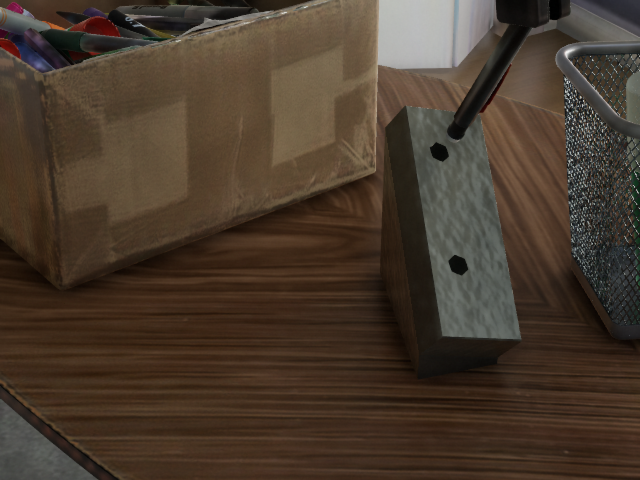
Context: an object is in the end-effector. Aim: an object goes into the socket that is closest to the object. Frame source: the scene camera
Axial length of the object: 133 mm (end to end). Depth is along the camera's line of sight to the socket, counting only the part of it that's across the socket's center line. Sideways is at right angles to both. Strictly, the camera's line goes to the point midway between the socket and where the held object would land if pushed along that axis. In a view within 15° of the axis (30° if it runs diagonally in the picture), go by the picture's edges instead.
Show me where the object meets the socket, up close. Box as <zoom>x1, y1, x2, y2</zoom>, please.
<zoom>410, 100, 510, 200</zoom>
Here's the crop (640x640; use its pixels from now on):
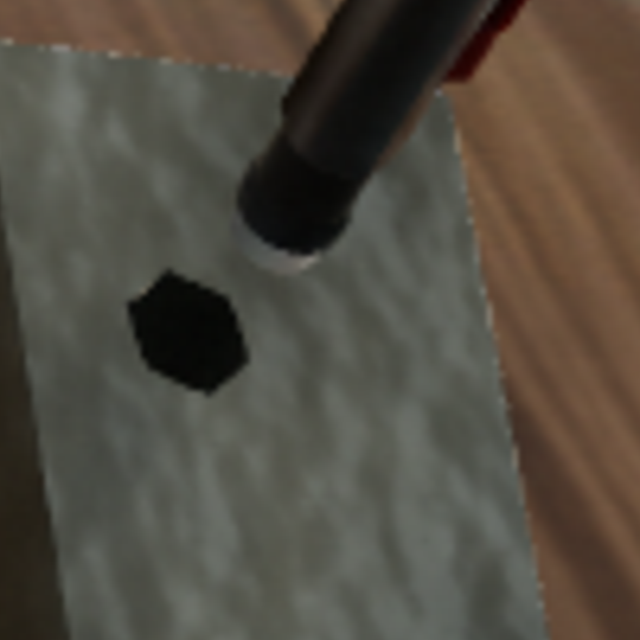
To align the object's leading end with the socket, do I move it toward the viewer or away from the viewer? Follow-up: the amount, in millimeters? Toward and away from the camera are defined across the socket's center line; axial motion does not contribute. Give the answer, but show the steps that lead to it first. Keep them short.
Leading end at (270, 239), socket at (188, 333)
Gap along the axis ≈ 10.9 mm
Pushed straight in, it lands at (195, 315)
Its miss has a component of 17.5 px away from the viewer
Scale that way ≈ 11.15 px/mm
Offset = 17.5 / 11.15 = 1.6 mm
Answer: Toward, 1.6 mm
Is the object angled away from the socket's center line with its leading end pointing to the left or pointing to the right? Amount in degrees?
Right, 9°
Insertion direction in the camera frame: [-0.39, 0.41, 0.82]
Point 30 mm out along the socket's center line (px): (402, 118)
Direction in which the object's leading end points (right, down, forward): [-0.30, 0.55, 0.78]
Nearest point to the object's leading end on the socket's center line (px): (263, 257)
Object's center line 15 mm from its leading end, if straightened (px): (379, 131)
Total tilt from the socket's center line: 10°
